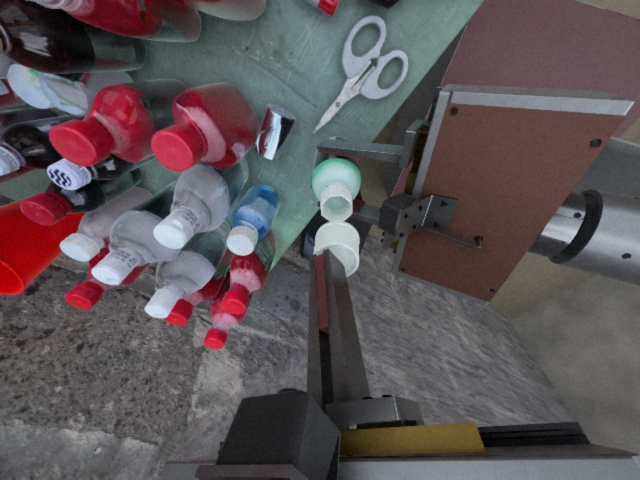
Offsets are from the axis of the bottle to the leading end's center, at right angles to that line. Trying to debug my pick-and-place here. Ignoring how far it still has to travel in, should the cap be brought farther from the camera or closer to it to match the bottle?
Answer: Closer
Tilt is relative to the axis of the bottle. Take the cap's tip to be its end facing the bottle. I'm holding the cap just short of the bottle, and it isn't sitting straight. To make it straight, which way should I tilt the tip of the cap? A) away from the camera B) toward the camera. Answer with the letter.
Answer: B
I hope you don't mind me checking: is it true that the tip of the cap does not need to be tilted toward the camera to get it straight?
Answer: No
